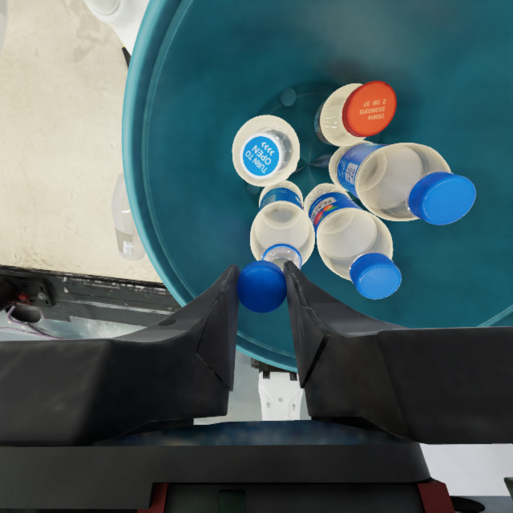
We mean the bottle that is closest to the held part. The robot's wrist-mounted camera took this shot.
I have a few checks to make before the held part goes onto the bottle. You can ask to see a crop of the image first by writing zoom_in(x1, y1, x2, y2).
zoom_in(210, 220, 340, 350)
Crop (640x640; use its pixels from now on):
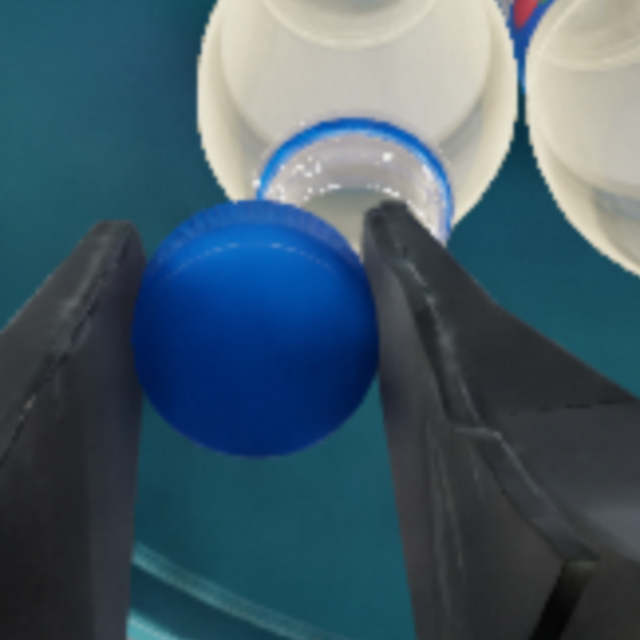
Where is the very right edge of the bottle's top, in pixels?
[440, 259]
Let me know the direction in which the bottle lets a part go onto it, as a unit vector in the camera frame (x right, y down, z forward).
[0.09, -0.45, 0.89]
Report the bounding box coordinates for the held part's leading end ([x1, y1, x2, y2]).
[137, 198, 374, 422]
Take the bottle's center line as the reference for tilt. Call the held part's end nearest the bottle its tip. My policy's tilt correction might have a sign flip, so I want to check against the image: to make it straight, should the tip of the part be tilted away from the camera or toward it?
The tip should be tilted toward the camera.
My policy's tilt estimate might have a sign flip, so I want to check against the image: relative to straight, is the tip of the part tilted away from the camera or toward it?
The tip is tilted away from the camera.
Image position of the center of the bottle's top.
[353, 254]
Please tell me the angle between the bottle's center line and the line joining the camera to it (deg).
30 deg
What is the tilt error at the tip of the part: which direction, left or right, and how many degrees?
Left, 4°
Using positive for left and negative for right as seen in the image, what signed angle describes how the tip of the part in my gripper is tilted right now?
4°
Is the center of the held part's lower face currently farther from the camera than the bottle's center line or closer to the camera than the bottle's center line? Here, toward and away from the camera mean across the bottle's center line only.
Closer
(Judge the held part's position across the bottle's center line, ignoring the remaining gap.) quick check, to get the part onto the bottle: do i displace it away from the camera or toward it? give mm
away from the camera, 2.8 mm
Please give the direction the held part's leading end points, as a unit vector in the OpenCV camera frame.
[0.02, -0.22, 0.98]
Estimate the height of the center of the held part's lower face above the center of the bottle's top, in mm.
21.3 mm
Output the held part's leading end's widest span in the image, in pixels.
237 px
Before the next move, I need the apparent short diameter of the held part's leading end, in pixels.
222 px
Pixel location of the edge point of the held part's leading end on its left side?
[137, 307]
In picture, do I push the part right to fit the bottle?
Yes
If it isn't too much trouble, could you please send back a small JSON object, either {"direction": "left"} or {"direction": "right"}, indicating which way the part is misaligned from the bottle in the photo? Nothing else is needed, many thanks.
{"direction": "left"}
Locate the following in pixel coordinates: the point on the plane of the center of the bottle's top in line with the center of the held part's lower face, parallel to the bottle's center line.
[265, 232]
